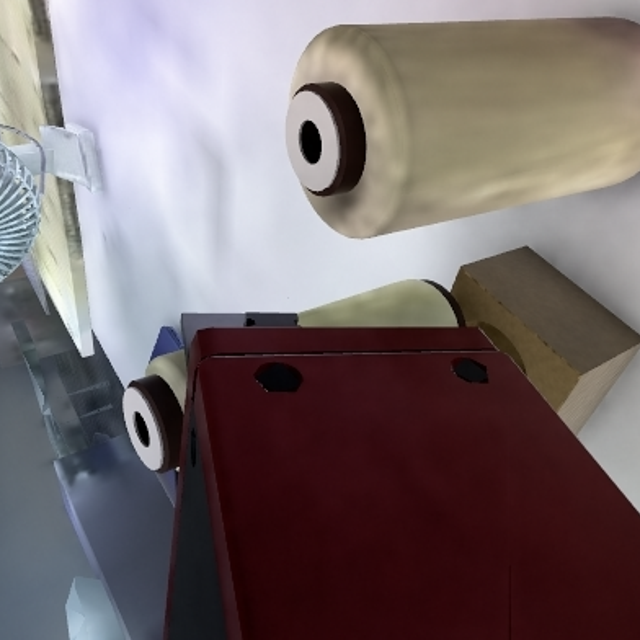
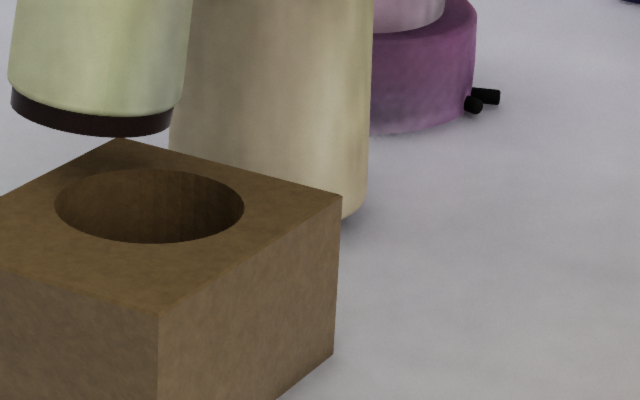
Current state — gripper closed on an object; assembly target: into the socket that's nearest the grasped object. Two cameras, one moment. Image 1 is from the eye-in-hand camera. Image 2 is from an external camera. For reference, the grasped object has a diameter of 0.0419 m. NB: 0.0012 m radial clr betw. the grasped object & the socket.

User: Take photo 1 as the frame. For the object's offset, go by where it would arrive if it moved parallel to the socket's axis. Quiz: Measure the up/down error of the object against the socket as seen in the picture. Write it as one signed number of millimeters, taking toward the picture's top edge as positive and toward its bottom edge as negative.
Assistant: +26 mm
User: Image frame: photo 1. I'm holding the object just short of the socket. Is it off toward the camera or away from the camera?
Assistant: It's off away from the camera.
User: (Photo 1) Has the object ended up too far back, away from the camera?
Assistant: Yes
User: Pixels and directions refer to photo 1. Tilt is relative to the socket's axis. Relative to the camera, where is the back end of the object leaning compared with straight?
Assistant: Toward the camera
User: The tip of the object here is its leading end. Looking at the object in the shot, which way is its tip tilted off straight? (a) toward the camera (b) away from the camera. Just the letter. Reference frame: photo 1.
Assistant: b
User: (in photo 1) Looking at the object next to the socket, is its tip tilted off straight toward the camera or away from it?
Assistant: Its tip is tilted off away from the camera.
